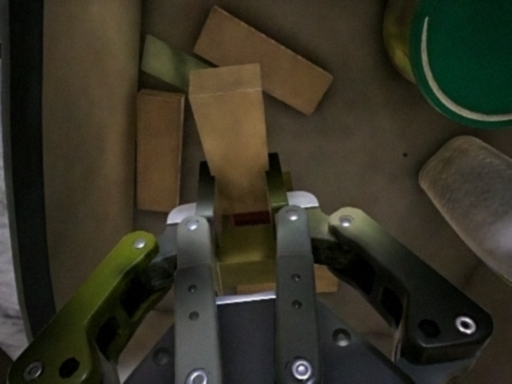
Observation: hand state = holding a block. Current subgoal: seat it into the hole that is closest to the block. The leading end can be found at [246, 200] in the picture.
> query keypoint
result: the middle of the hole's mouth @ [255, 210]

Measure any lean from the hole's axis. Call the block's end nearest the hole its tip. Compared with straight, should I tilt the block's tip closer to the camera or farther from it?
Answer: Farther from the camera.

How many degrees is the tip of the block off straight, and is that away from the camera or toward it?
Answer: 7°, toward the camera

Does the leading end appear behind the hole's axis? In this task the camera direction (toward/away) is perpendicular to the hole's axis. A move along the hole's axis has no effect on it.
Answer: Yes

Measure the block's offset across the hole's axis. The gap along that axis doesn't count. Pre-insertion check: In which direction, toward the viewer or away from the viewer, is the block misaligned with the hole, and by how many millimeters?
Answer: Away from the viewer, 5.2 mm

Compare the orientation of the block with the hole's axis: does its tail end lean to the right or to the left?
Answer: Left

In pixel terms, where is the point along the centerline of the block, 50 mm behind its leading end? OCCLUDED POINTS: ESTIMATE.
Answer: [234, 130]

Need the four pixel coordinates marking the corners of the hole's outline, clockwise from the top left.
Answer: [229, 199], [279, 195], [282, 222], [230, 226]

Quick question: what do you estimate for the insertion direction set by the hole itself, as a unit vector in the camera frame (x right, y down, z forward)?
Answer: [0.04, 0.48, 0.87]

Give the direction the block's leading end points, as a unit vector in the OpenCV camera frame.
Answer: [0.08, 0.58, 0.81]

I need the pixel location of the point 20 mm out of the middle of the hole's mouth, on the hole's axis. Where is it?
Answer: [253, 191]

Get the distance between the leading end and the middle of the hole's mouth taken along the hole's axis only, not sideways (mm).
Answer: 1.9 mm

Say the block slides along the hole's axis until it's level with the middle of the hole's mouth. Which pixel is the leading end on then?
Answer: [247, 202]

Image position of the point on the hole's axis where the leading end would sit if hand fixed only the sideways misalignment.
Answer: [255, 209]

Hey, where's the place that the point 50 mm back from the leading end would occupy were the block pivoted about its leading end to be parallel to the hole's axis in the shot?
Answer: [239, 142]
